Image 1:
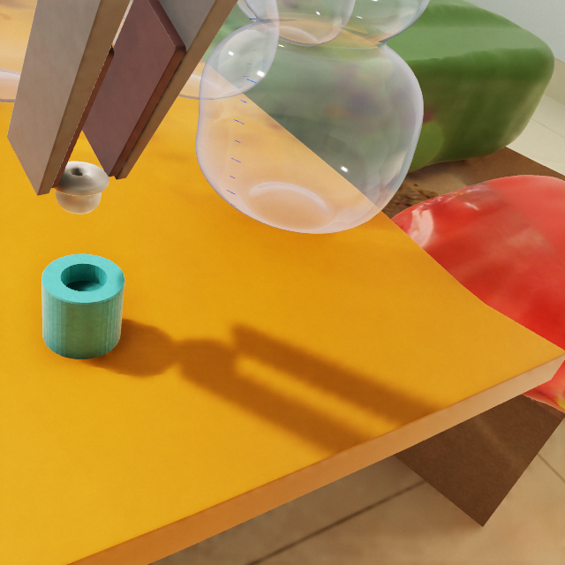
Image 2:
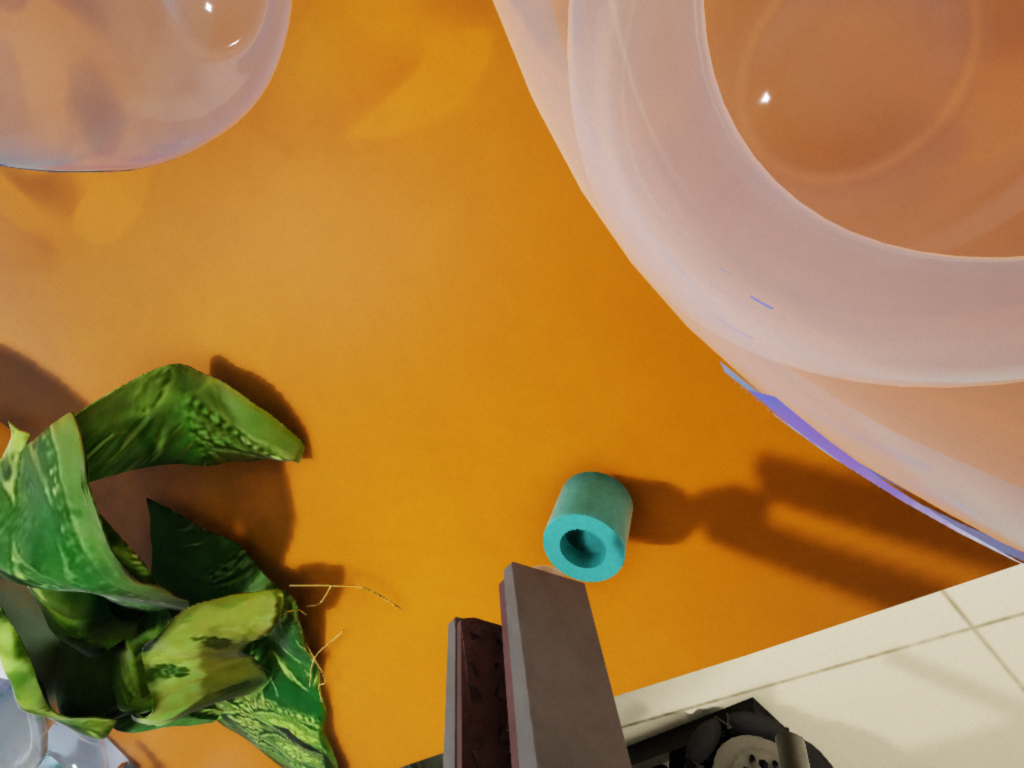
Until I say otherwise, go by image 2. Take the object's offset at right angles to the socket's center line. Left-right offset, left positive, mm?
6.5 mm
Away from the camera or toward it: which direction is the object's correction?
Away from the camera.
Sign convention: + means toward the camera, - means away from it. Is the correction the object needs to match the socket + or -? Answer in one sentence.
The correction is -.
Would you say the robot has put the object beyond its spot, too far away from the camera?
No
